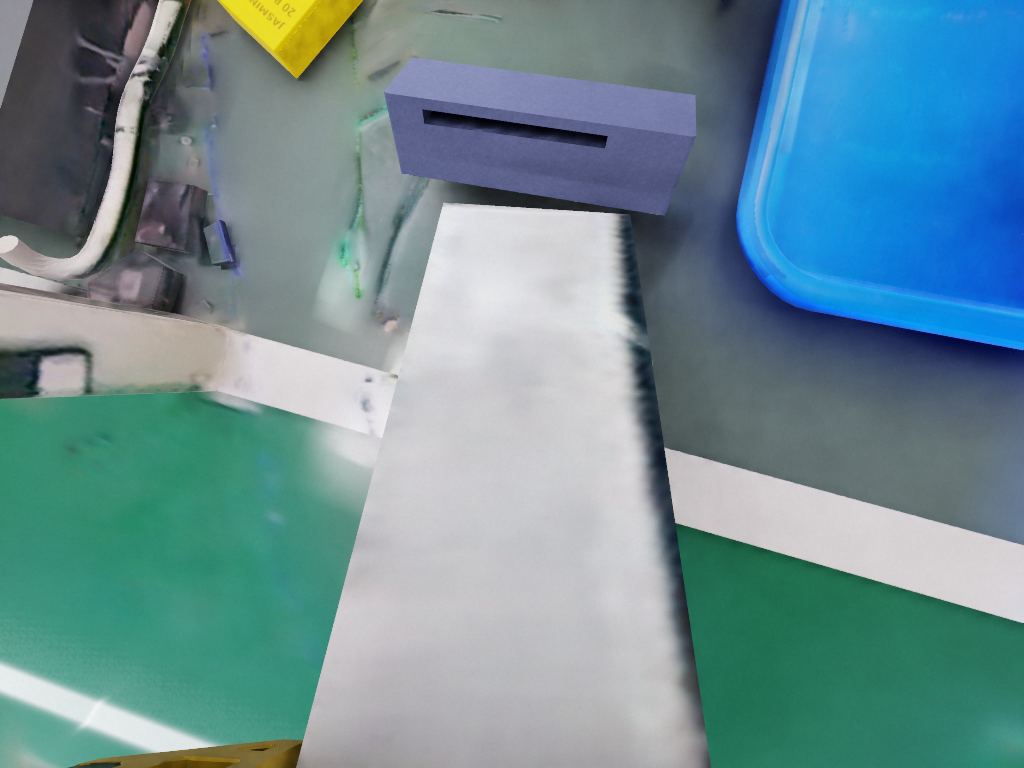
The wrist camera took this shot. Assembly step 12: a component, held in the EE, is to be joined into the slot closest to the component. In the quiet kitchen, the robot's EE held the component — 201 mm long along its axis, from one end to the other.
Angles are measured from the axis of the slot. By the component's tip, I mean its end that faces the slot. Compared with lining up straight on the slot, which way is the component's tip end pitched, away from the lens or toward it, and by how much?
Away from the lens, 4°
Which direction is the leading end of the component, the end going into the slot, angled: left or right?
left
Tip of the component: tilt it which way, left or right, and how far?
8° to the right
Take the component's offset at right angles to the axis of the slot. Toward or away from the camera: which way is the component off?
Away from the camera
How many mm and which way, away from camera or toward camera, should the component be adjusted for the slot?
13.6 mm toward the camera.
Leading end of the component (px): (536, 213)
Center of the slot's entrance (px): (512, 129)
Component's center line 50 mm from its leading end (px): (531, 299)
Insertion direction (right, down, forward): [0.22, -0.83, 0.51]
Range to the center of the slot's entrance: 20.3 cm
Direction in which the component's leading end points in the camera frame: [0.07, -0.84, 0.54]
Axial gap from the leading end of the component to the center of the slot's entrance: 26.4 mm
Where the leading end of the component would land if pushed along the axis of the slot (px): (547, 178)
